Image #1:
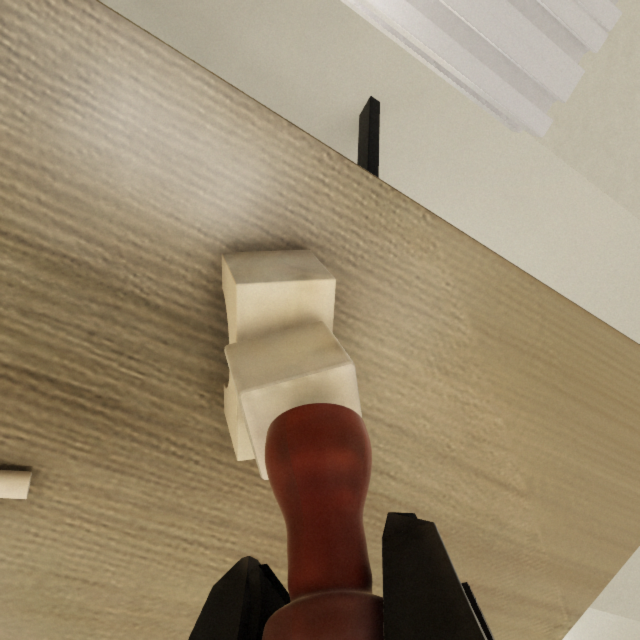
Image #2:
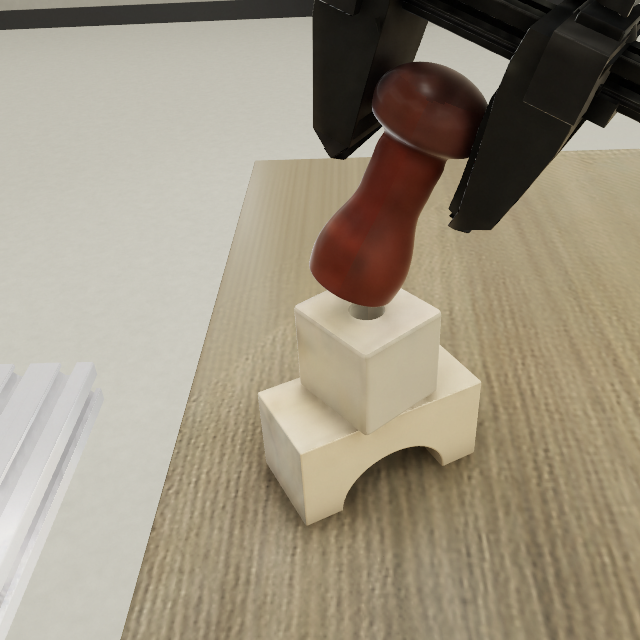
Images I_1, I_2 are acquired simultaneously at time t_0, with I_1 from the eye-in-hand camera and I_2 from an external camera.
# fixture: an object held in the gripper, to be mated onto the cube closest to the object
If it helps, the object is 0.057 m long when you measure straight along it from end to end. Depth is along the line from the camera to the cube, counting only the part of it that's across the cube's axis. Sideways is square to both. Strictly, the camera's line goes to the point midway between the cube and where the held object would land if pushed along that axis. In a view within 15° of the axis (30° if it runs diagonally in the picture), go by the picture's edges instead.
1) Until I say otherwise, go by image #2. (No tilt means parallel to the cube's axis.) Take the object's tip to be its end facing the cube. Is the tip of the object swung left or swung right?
It's swung left.

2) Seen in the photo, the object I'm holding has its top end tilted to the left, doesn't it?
No

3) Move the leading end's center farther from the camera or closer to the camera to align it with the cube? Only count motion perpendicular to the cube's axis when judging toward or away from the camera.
Farther

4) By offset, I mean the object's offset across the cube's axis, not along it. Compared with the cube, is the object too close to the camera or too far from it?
Too close

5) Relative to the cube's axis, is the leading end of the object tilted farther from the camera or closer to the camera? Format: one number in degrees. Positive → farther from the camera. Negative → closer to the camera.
-3

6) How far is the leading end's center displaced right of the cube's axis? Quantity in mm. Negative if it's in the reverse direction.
-4.3

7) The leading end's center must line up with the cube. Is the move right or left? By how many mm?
Right, 4.3 mm

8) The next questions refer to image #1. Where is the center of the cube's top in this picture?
[307, 424]

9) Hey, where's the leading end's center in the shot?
[316, 430]

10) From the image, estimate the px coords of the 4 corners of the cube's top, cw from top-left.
[238, 394], [356, 361], [367, 451], [260, 484]

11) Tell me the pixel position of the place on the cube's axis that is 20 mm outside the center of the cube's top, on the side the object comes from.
[329, 471]

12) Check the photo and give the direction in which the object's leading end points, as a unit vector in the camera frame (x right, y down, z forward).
[-0.08, -0.72, 0.69]

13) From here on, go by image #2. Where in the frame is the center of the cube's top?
[367, 307]

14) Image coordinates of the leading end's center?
[350, 280]

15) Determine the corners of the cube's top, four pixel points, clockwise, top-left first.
[291, 304], [369, 268], [445, 310], [364, 355]

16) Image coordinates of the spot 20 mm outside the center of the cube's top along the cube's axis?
[366, 243]

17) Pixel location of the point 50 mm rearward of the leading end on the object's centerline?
[437, 100]

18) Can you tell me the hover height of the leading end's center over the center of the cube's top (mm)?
10.9 mm

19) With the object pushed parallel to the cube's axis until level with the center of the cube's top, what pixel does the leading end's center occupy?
[351, 315]

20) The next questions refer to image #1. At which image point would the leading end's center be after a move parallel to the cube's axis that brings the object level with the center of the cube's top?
[304, 406]

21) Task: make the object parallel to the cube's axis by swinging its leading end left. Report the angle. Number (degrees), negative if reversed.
18

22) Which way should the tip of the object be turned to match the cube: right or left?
Left
